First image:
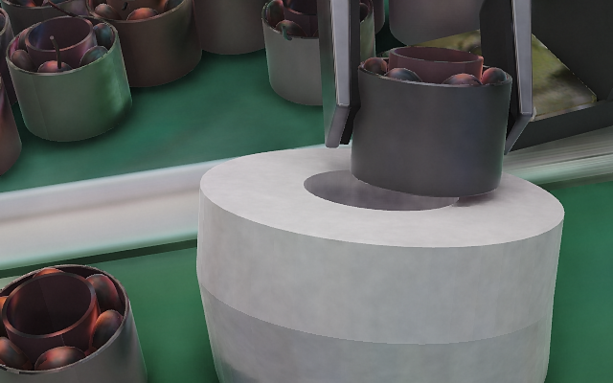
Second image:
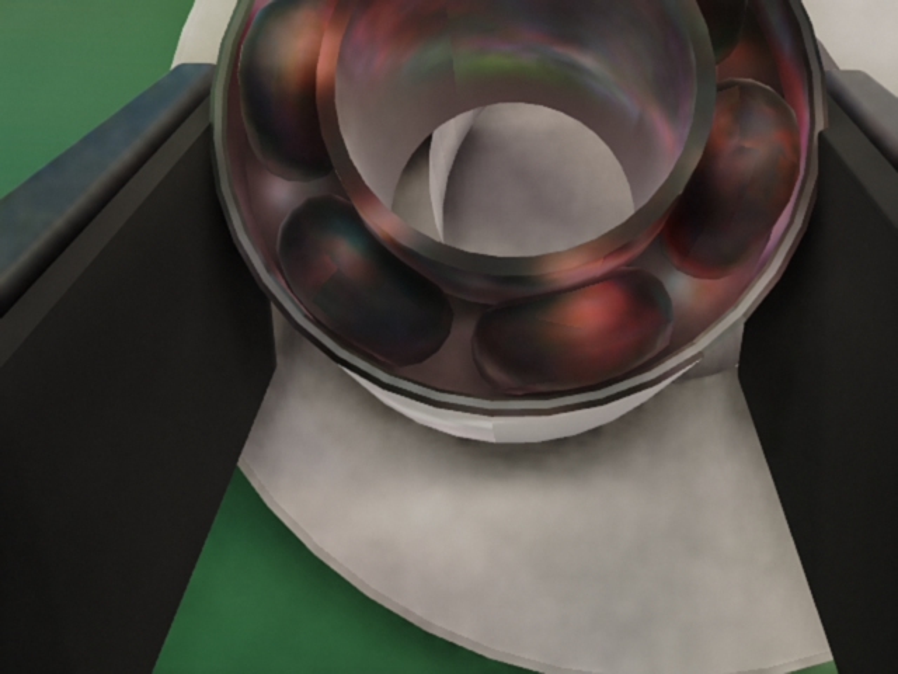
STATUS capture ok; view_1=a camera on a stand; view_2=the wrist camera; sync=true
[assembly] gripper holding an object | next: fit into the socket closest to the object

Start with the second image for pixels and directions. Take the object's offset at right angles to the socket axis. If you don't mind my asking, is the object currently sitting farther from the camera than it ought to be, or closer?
closer
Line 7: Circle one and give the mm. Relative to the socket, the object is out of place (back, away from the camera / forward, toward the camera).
Forward, toward the camera, 10 mm
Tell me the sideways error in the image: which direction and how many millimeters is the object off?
Left, 12 mm
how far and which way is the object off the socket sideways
12 mm left
